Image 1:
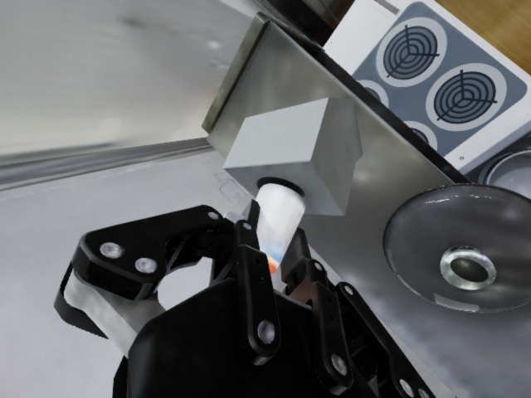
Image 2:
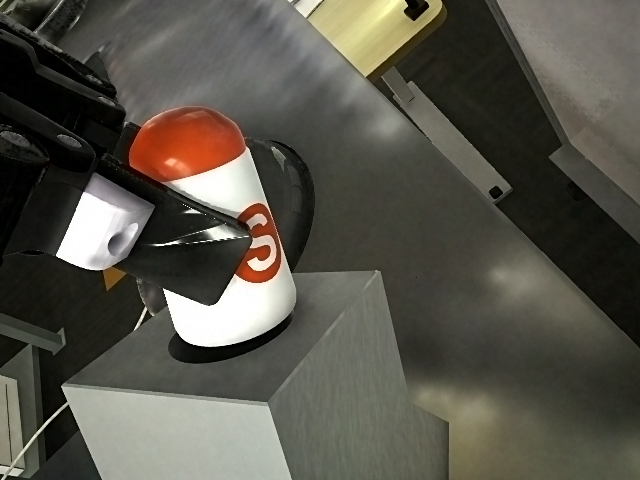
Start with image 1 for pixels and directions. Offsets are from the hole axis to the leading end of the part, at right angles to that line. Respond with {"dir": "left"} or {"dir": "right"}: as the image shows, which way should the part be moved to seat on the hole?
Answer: {"dir": "left"}

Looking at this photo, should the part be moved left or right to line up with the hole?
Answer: It should be moved left.

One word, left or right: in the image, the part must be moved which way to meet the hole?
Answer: left

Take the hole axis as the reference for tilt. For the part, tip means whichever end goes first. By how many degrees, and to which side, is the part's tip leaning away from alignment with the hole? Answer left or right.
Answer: 5 degrees, right

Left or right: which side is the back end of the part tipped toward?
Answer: Left

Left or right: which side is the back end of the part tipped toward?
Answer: Left

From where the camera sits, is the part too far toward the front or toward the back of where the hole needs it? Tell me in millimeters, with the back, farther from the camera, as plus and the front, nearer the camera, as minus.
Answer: +4 mm

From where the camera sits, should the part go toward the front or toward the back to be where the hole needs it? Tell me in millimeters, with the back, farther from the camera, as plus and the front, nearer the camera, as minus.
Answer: -4 mm

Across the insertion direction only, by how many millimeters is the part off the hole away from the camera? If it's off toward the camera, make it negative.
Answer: +4 mm
